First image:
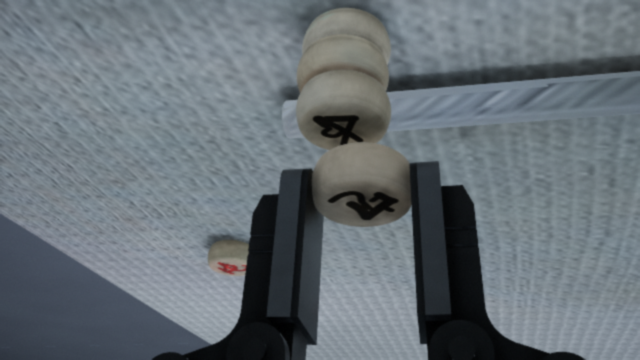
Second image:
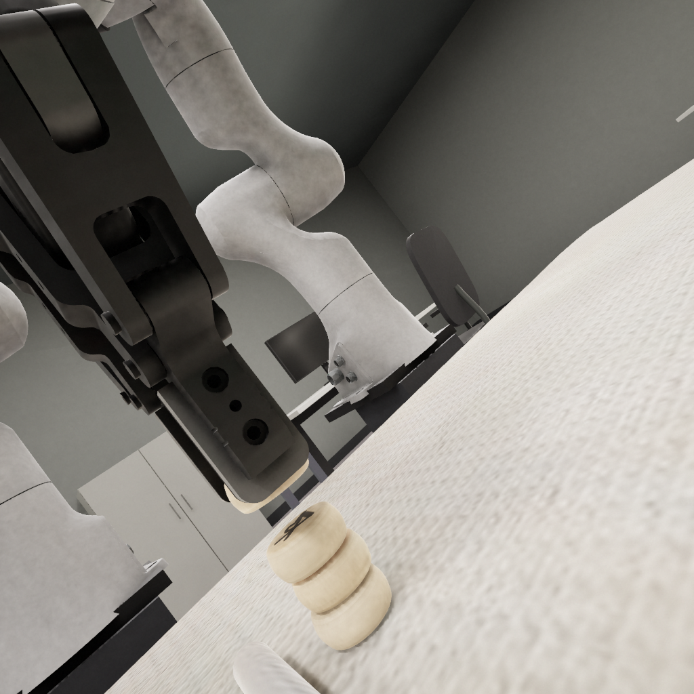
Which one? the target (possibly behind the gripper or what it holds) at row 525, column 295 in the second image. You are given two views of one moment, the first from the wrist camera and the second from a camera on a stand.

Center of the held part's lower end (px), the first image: (363, 167)
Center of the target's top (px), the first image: (342, 129)
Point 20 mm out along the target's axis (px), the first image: (339, 196)
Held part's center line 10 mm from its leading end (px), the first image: (362, 202)
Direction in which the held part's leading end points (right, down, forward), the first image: [0.05, -0.85, 0.53]
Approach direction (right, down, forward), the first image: [0.06, -0.86, 0.51]
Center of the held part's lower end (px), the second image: (278, 488)
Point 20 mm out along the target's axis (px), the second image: (256, 472)
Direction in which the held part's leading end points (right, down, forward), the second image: [0.59, 0.81, -0.02]
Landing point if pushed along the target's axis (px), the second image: (304, 523)
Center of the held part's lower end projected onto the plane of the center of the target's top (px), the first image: (364, 126)
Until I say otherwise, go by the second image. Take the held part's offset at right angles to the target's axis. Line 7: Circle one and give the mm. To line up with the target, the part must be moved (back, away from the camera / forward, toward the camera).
Back, away from the camera, 5.5 mm
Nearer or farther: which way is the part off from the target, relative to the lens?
Nearer
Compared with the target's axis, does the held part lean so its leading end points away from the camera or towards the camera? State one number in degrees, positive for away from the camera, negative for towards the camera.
0
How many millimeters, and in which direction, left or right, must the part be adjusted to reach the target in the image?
2.3 mm, left
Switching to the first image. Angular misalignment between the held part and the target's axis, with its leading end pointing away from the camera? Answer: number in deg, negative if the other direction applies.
1
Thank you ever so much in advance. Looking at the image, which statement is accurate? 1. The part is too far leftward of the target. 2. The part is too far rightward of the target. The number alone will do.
2
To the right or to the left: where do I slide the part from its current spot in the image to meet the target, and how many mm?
To the left, 5.6 mm
